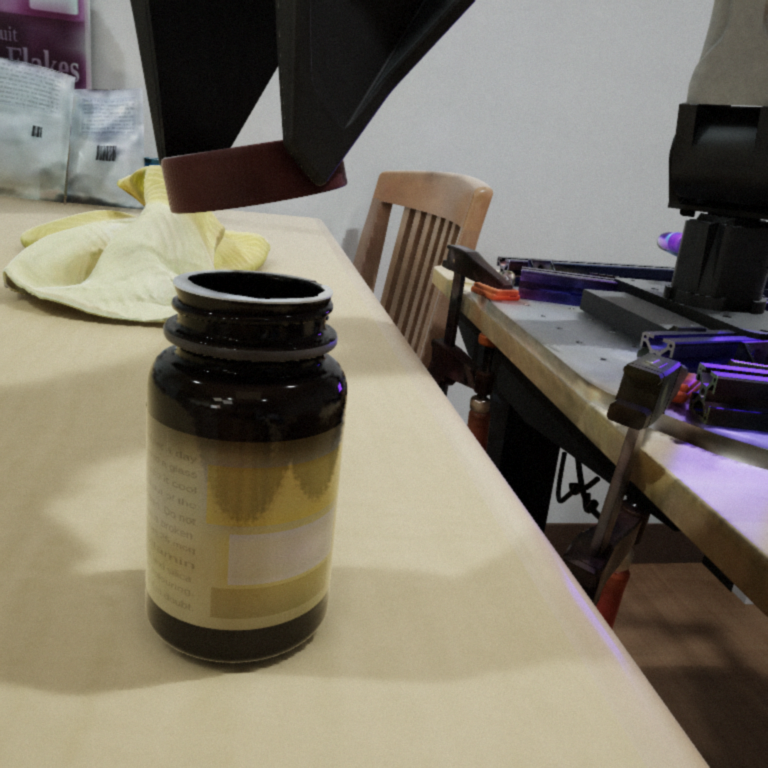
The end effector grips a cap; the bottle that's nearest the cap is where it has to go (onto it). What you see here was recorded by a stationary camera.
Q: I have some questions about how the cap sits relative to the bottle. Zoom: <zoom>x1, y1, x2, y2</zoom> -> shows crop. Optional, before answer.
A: <zoom>130, 110, 400, 380</zoom>
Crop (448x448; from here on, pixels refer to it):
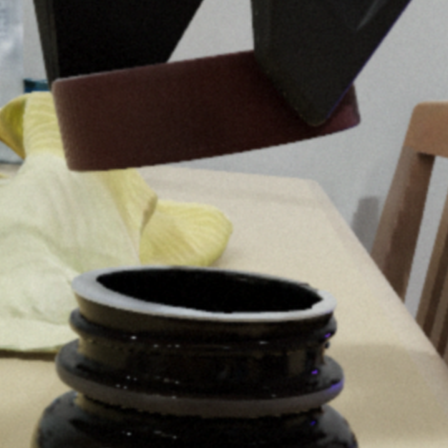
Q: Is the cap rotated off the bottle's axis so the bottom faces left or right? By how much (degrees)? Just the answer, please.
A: right, 14 degrees
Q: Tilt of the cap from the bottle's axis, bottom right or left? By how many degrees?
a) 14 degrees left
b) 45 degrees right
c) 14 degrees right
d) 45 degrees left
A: c
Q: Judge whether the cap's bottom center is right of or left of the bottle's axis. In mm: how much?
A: 0 mm
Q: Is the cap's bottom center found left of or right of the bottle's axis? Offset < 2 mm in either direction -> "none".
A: none
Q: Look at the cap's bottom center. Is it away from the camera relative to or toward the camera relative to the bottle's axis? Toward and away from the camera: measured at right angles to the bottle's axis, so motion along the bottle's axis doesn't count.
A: away
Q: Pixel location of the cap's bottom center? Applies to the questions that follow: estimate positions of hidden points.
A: (216, 145)
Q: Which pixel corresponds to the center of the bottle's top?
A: (207, 288)
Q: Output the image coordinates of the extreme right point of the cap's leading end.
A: (360, 122)
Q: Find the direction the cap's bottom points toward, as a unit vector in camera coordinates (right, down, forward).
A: [0.14, 0.93, 0.34]
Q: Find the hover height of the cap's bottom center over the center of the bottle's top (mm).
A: 19 mm
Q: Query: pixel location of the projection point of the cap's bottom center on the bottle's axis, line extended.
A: (214, 148)
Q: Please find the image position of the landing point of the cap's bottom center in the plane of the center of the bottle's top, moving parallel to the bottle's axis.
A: (209, 279)
